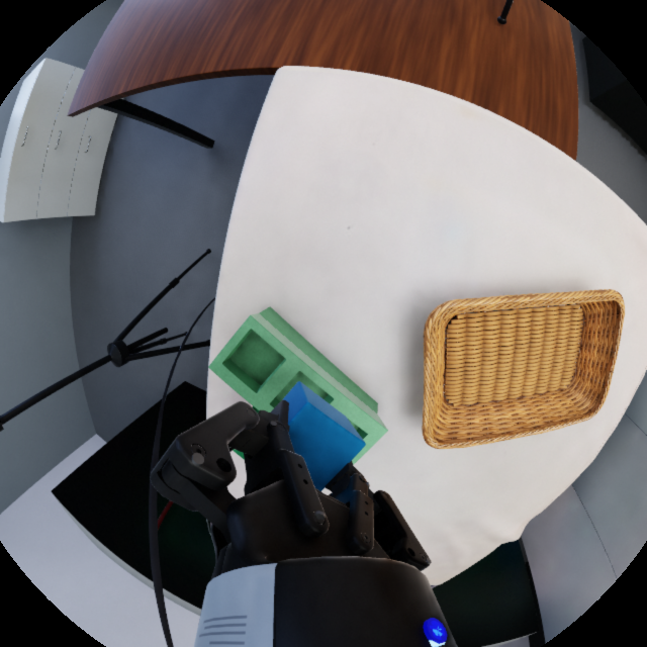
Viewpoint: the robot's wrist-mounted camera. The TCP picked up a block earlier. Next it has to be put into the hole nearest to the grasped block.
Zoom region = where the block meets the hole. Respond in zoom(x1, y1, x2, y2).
zoom(190, 320, 380, 510)
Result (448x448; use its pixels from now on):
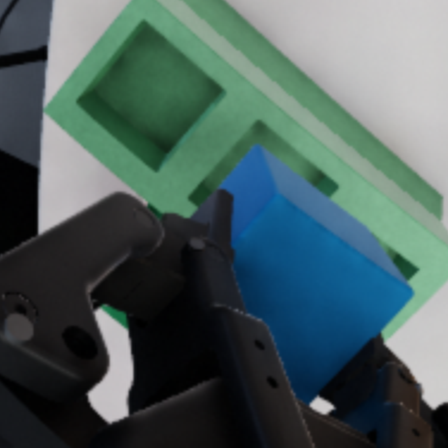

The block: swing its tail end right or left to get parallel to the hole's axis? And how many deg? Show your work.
Leading end at [264, 243]
30 mm back along its center line: [277, 284]
If it were straight, that would be at [263, 287]
The difference has a component of 13.2 px right
At about 3.55 px/mm, that's 13.2 / 3.55 = 3.7 mm
Its tail end leans asin(3.7 / 30) = 7° that way, so its leading end points left
Final answer: left, 7°

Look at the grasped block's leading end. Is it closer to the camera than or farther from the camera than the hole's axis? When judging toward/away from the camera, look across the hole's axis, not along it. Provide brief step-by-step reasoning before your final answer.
Leading end at [264, 243], hole at [263, 193]
Gap along the axis ≈ 84.1 mm
Pushed straight in, it lands at [266, 163]
Its miss has a component of 29.6 px closer to the camera
Scale that way ≈ 2.06 px/mm
Offset = 29.6 / 2.06 = 14.4 mm
Final answer: closer

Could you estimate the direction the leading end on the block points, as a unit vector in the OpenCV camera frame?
[-0.19, -0.05, 0.98]

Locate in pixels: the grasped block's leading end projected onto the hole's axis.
[260, 281]
